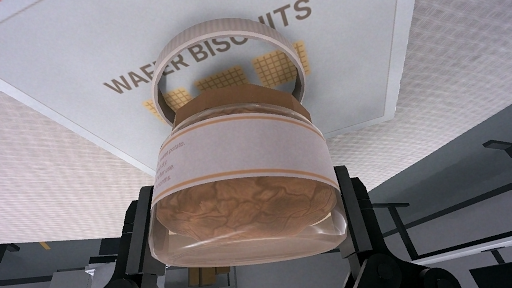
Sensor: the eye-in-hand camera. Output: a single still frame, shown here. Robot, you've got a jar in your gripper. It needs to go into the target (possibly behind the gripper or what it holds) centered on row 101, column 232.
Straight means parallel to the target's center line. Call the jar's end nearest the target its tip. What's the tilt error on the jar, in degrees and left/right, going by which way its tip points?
3° right
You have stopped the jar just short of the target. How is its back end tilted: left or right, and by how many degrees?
Left, 3°
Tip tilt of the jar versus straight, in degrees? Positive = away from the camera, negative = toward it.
-3°
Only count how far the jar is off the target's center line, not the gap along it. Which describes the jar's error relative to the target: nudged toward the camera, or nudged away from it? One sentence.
It's nudged away from the camera.
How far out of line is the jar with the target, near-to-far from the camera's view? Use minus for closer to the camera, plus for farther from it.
+11.5 mm
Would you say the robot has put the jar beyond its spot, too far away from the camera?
Yes
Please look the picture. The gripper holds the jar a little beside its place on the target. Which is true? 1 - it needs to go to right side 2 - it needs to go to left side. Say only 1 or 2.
2
